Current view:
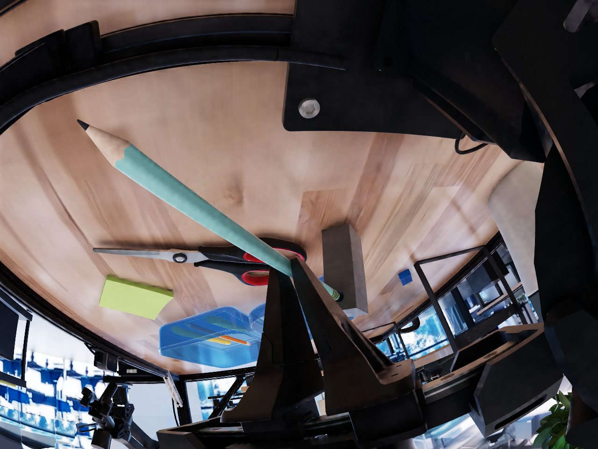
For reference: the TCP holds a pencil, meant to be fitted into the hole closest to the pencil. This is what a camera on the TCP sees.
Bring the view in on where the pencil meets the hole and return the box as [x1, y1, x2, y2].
[290, 250, 390, 350]
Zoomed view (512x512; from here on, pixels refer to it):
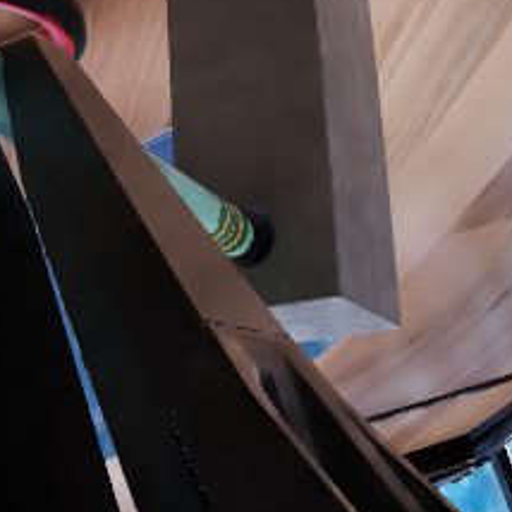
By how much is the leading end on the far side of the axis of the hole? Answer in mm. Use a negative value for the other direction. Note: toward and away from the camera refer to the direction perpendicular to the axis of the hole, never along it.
+0.5
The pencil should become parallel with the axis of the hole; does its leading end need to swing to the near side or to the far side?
Near side
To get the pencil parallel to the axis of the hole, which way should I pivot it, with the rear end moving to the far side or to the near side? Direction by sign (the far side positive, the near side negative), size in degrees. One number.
+6
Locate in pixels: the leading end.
(235, 236)
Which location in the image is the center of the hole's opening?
(243, 237)
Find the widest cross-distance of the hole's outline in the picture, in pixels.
65 px
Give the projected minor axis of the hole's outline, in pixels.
58 px
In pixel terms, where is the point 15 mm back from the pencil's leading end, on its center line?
(205, 218)
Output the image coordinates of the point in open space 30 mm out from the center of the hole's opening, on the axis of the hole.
(162, 192)
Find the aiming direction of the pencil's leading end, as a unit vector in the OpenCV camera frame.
[0.41, 0.41, 0.81]
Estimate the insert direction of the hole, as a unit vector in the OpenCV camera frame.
[0.49, 0.43, 0.76]
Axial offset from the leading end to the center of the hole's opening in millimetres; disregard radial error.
1.8 mm
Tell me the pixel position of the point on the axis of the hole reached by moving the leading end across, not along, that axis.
(239, 234)
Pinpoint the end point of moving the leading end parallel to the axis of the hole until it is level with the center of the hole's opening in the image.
(239, 238)
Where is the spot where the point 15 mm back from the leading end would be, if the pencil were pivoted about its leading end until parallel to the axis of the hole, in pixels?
(196, 215)
